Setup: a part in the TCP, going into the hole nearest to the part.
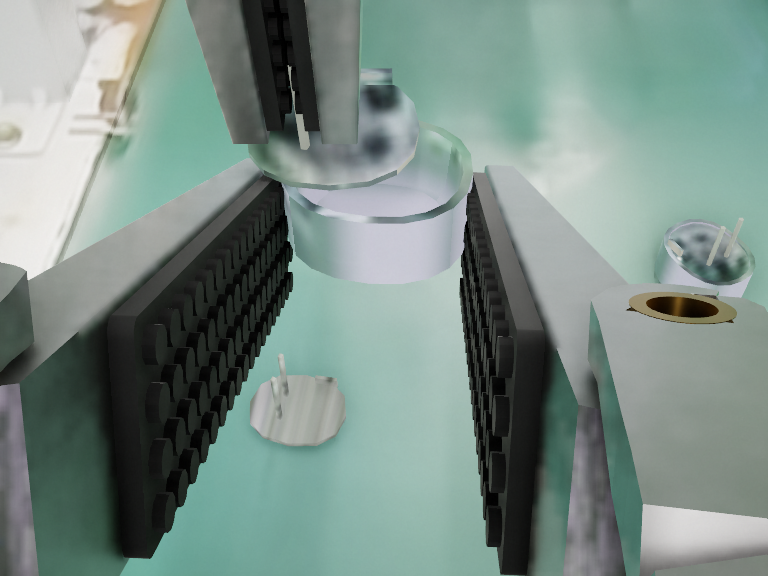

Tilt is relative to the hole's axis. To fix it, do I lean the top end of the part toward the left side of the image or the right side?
Right side

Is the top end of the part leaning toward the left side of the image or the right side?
Left side

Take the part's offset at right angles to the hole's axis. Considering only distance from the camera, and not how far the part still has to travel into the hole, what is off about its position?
It is too far from the camera

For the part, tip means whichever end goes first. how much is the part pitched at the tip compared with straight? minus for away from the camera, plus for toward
-10°

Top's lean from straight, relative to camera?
10° toward the camera.

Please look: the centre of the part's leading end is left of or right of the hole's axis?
left

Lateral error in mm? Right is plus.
-5.9 mm

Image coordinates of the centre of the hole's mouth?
(376, 167)

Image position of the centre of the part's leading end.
(333, 132)

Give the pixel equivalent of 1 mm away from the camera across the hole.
4.7

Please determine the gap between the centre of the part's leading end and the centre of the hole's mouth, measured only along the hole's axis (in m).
0.0042

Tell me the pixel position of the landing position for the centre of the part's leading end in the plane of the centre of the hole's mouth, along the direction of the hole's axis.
(334, 156)

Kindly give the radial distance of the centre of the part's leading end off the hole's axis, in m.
0.0065
